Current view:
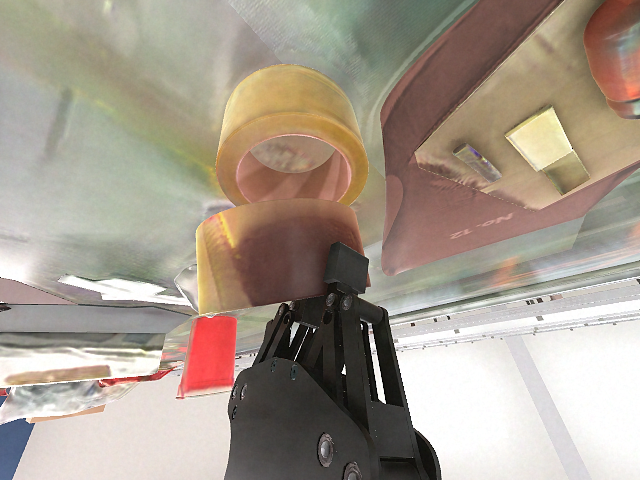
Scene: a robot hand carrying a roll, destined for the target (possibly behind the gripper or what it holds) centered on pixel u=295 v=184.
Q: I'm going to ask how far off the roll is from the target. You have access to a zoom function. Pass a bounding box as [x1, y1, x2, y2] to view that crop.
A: [50, 0, 430, 380]
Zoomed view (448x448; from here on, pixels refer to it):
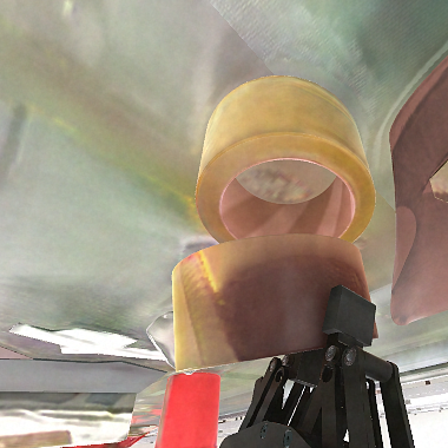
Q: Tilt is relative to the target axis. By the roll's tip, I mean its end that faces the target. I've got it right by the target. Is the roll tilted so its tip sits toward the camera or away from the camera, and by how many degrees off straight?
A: Tip toward the camera, 15°
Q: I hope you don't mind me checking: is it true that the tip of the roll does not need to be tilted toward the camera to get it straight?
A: Yes
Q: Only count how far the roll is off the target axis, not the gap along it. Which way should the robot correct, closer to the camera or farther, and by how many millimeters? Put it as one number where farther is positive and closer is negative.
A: -4.3 mm
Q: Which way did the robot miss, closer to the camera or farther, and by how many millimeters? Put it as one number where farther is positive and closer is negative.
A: +4.3 mm
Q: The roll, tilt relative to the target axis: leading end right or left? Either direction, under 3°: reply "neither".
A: Left
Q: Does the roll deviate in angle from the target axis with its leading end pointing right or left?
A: Left
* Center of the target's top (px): (289, 217)
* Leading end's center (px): (272, 272)
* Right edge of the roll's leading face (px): (357, 261)
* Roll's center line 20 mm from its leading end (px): (277, 307)
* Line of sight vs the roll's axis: 73°
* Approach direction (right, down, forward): [-0.10, -0.87, 0.49]
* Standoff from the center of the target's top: 37.0 mm
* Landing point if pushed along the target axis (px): (271, 222)
